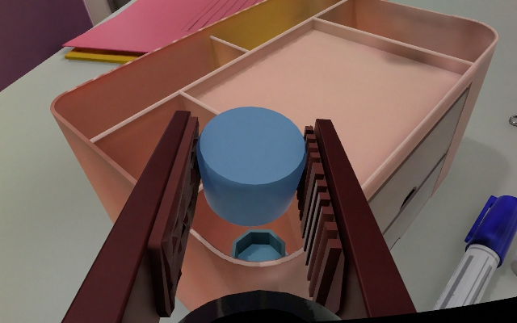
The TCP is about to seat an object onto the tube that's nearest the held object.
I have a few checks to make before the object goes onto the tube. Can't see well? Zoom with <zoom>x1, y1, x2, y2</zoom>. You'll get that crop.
<zoom>130, 70, 380, 320</zoom>
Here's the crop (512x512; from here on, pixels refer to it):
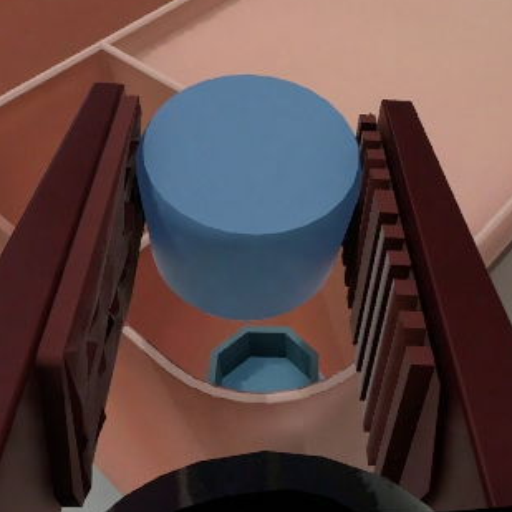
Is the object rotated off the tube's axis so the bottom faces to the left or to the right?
Left
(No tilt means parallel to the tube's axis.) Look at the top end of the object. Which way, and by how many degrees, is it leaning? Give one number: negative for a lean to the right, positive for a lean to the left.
-6°
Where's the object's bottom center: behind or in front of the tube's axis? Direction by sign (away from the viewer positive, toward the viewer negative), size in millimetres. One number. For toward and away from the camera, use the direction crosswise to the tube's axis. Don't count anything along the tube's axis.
-1
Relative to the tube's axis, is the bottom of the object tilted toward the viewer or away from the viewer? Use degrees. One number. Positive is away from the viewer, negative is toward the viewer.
8
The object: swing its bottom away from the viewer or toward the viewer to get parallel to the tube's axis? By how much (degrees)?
Toward, 8°
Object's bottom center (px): (244, 246)
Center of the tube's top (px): (262, 371)
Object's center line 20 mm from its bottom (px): (251, 152)
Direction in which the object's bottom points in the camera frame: [-0.06, 0.64, 0.77]
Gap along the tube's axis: 33 mm
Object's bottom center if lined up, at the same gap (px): (248, 243)
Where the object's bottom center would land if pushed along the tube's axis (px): (259, 374)
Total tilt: 10°
